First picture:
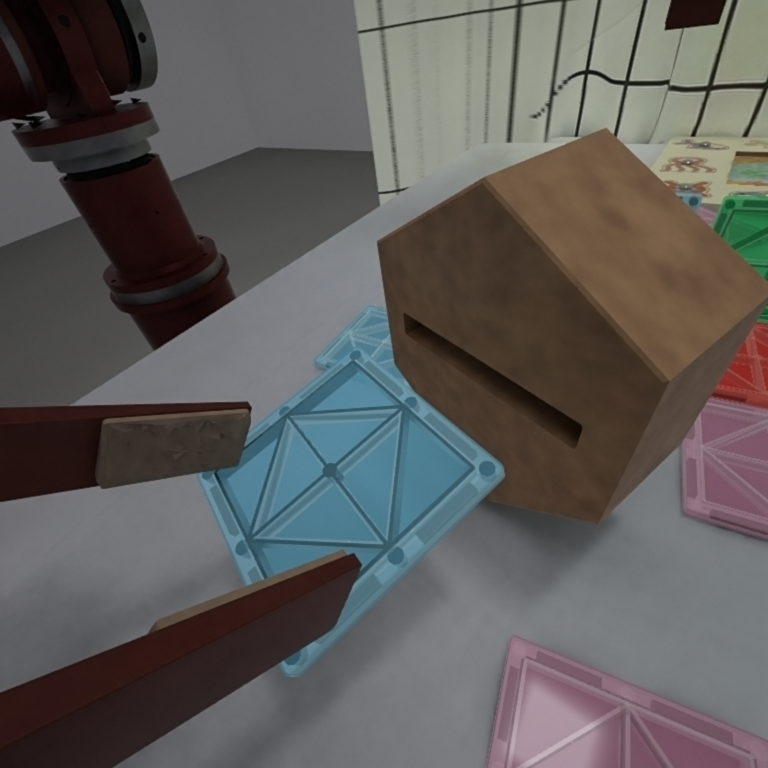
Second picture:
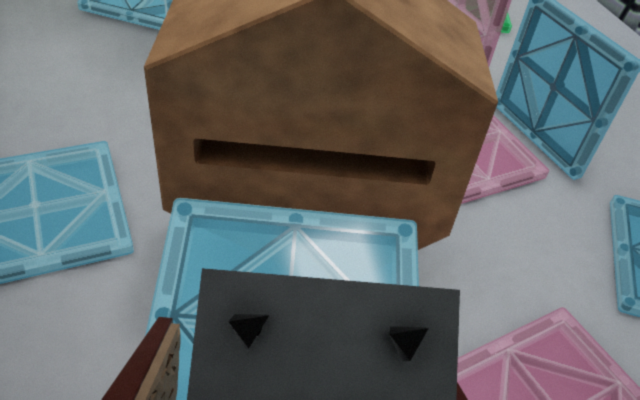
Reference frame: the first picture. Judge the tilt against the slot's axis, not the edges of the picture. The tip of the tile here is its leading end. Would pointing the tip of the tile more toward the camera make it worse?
Yes
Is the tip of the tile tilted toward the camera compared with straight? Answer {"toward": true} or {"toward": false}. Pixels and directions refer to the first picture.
{"toward": true}
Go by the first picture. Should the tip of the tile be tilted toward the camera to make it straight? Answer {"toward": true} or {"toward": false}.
{"toward": false}
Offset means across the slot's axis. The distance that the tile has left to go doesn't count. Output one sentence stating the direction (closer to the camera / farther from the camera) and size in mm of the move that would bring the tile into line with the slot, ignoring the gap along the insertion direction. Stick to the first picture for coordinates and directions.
Move it 4.9 mm closer to the camera.
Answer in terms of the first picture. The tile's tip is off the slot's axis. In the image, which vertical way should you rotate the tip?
Down
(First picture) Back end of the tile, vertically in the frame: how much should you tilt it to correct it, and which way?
8.3°, up
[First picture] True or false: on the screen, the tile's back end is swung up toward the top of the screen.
False
